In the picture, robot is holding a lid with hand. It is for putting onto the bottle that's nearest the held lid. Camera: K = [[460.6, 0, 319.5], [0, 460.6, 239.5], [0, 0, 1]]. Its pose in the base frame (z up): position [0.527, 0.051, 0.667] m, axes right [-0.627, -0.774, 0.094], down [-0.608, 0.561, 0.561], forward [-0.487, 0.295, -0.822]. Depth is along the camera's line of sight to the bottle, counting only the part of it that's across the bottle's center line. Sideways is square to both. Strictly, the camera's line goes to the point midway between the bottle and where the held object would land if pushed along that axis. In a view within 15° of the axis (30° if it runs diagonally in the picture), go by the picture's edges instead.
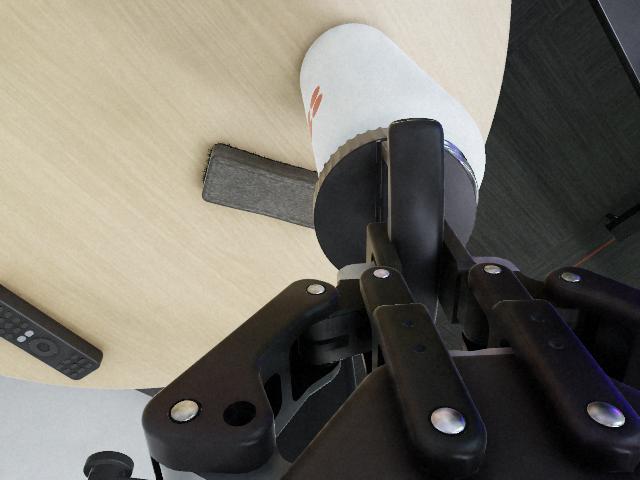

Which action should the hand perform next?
Swing the lid's back end 10.3° further from the camera, pivoting on its leading end. Move the lid 12.5 mm to the right and 16.0 mm further from the camera. Then push it straight on.
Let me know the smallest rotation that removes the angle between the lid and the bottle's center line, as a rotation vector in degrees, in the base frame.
[-2, -10, 0]
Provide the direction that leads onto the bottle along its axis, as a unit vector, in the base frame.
[0.00, 0.00, -1.00]
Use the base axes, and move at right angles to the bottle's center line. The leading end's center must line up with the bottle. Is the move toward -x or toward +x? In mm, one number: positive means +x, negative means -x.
-18.1
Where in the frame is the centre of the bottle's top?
(421, 207)
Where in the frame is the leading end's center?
(387, 200)
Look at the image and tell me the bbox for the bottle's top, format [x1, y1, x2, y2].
[362, 152, 479, 254]
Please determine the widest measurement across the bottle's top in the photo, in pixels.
122 px
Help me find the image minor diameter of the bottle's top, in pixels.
97 px
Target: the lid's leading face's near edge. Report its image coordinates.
(354, 135)
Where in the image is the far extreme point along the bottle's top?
(440, 248)
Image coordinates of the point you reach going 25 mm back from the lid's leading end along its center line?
(396, 221)
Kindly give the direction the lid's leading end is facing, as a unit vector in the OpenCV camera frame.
[-0.01, -0.42, 0.91]
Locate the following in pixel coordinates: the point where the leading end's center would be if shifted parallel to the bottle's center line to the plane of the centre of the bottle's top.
(384, 193)
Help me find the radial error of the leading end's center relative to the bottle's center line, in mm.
20.3 mm
